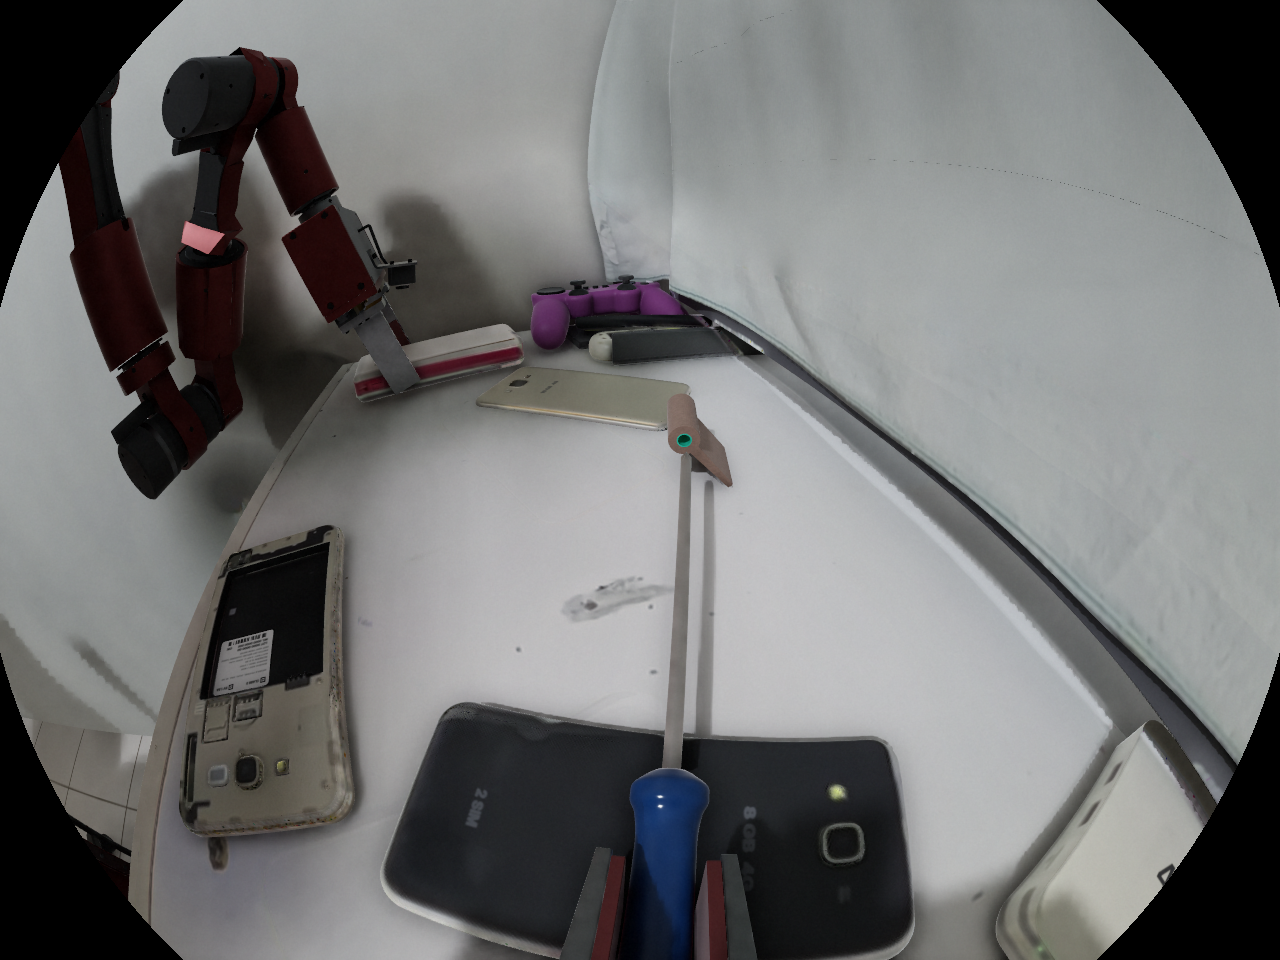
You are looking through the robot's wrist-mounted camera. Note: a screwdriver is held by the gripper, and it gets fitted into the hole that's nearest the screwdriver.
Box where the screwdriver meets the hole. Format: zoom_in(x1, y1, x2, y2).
zoom_in(640, 400, 740, 500)
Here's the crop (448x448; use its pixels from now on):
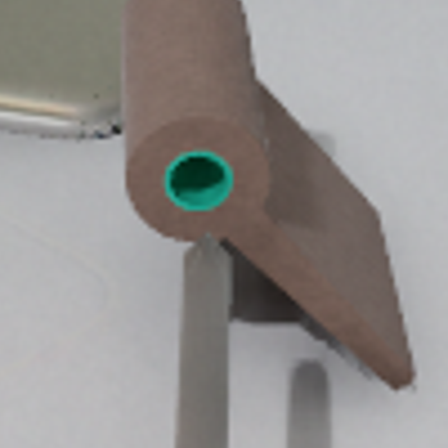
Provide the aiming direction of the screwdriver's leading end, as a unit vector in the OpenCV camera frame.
[0.09, -0.61, 0.78]
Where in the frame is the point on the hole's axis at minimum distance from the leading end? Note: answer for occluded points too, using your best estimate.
(204, 239)
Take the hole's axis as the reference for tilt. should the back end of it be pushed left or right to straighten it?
right
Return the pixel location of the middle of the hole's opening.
(198, 181)
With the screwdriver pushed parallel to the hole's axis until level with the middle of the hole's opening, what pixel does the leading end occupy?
(201, 175)
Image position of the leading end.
(207, 234)
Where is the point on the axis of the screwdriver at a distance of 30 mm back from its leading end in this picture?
(202, 418)
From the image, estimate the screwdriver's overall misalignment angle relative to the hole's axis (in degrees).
5°
